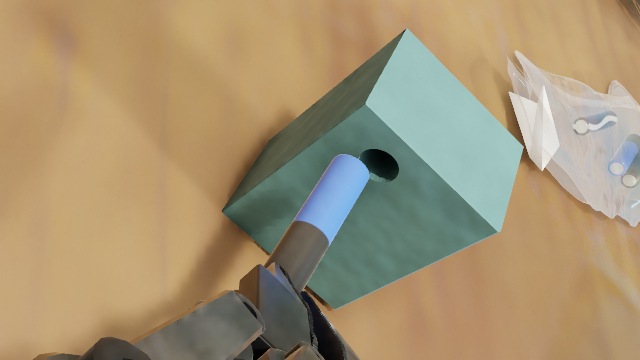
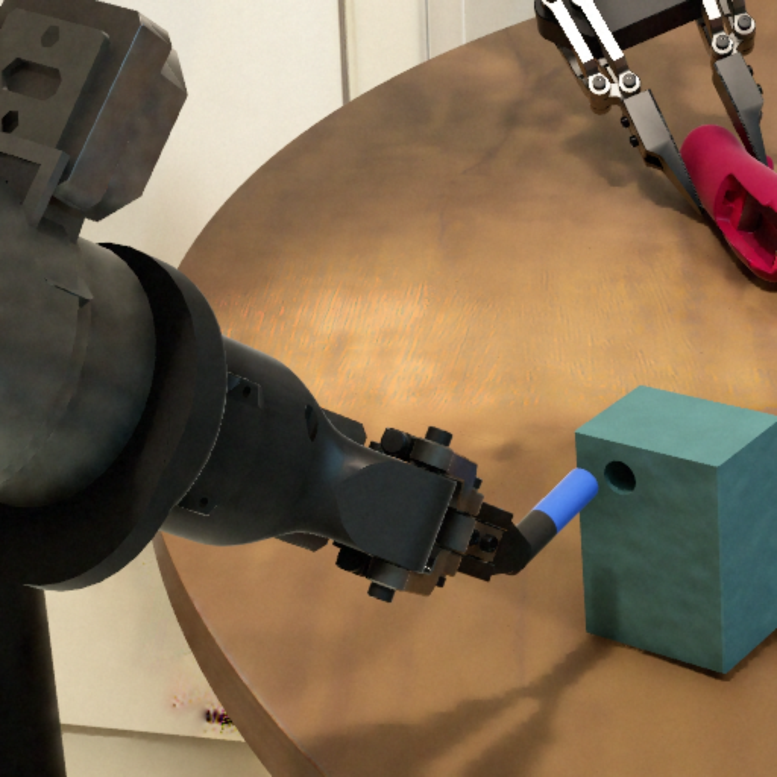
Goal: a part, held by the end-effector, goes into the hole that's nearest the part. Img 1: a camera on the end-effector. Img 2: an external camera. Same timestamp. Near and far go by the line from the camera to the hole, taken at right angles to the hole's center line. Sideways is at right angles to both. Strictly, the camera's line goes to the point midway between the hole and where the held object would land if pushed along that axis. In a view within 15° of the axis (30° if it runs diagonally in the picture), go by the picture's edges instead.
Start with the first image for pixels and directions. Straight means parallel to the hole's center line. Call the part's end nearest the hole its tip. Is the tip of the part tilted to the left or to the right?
The tip is tilted to the right.
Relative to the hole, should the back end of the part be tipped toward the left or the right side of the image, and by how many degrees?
Toward the right side, 4 degrees
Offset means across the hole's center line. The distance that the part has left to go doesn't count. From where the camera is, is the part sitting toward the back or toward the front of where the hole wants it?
front
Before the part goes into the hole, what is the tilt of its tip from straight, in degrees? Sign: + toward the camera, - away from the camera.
+8°
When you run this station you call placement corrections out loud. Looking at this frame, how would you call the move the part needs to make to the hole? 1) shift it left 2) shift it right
2
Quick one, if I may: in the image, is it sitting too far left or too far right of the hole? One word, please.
left
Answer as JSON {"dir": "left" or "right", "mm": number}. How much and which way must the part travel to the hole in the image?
{"dir": "right", "mm": 6}
